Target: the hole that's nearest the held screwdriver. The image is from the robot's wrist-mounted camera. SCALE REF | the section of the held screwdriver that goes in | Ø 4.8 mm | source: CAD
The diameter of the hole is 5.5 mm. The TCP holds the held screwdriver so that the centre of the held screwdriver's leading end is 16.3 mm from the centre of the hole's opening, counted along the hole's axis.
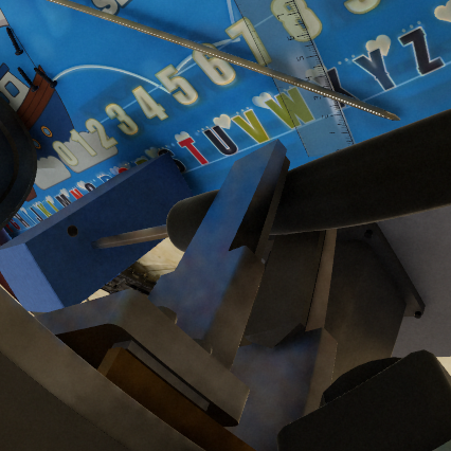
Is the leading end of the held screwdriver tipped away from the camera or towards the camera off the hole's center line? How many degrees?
2.4 degrees away
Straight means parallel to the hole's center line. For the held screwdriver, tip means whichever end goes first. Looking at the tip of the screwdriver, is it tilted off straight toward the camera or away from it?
Away
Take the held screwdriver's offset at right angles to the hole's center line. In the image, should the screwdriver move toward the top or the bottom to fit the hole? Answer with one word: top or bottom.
top
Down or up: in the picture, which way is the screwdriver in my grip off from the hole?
down
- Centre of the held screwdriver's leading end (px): (92, 244)
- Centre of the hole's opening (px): (72, 231)
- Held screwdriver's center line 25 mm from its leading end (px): (118, 240)
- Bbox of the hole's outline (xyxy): [67, 225, 77, 236]
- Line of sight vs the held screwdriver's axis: 25.7 degrees
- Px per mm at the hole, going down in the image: 2.1
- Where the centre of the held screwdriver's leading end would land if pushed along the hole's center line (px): (76, 248)
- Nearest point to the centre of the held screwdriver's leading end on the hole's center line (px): (87, 226)
